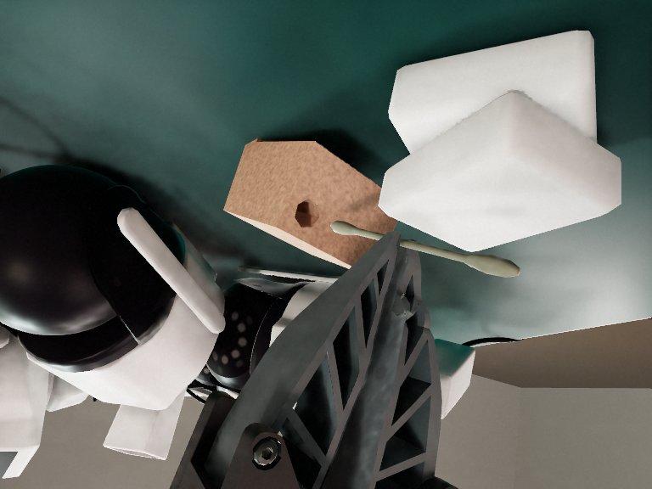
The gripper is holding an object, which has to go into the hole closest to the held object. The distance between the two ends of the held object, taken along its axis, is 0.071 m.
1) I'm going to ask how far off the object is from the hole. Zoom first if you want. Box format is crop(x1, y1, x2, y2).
crop(270, 180, 390, 300)
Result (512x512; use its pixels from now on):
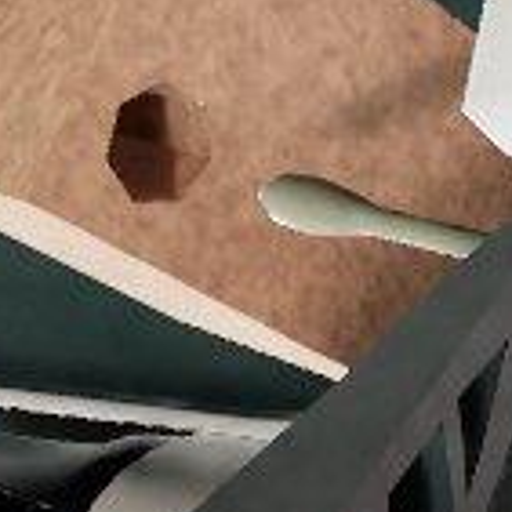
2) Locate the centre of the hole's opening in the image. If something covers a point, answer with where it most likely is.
(160, 144)
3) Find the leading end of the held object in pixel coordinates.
(268, 193)
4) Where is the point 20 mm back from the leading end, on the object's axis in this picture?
(425, 233)
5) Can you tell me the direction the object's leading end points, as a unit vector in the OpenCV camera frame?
[-0.55, -0.18, 0.82]
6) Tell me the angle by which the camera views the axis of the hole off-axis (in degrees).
32°
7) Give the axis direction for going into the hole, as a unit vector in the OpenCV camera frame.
[-0.54, -0.18, 0.82]
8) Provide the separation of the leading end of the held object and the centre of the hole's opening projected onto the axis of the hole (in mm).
8 mm
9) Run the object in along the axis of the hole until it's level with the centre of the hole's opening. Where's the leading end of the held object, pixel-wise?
(212, 179)
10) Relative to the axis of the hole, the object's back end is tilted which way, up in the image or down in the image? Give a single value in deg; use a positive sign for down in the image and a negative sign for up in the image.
0
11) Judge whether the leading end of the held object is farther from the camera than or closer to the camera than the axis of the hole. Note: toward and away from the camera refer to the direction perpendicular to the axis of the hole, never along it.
farther
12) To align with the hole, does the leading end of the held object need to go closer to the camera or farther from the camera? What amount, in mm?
closer, 6 mm
